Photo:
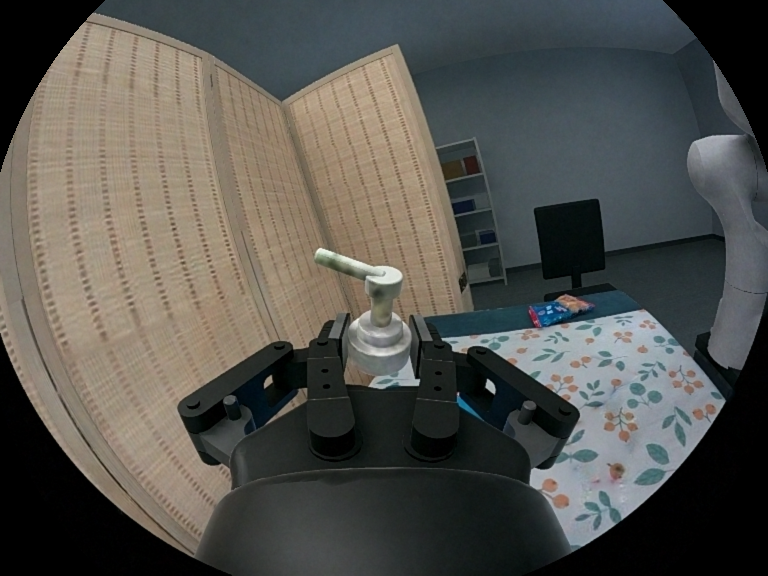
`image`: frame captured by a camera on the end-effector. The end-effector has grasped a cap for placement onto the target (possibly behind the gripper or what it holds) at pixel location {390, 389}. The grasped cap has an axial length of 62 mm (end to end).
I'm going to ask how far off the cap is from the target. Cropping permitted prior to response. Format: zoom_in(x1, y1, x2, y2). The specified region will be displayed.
zoom_in(290, 260, 450, 420)
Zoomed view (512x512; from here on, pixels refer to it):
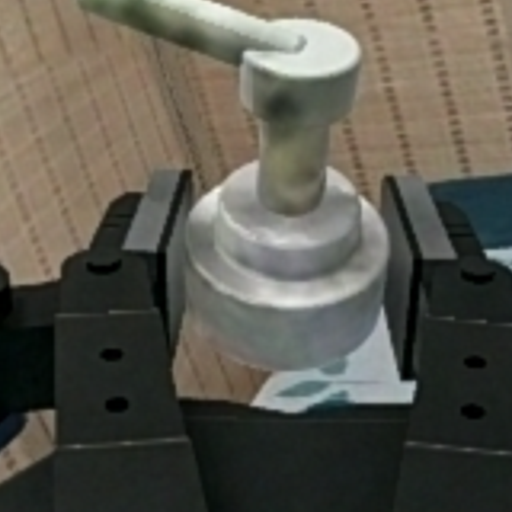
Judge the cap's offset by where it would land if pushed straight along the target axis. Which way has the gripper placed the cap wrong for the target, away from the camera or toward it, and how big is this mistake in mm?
Toward the camera, 2.5 mm.
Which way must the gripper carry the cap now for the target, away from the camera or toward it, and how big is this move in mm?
Away from the camera, 2.5 mm.
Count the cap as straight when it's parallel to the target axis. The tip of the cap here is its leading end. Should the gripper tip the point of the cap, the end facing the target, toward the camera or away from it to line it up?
Toward the camera
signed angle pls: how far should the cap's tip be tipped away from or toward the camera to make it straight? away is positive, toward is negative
-20.7°
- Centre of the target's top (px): (321,415)
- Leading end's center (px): (282,299)
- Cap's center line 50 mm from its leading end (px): (301,62)
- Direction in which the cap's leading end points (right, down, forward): [-0.07, 0.85, 0.52]
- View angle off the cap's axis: 44.8°
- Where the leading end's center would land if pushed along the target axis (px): (321,422)
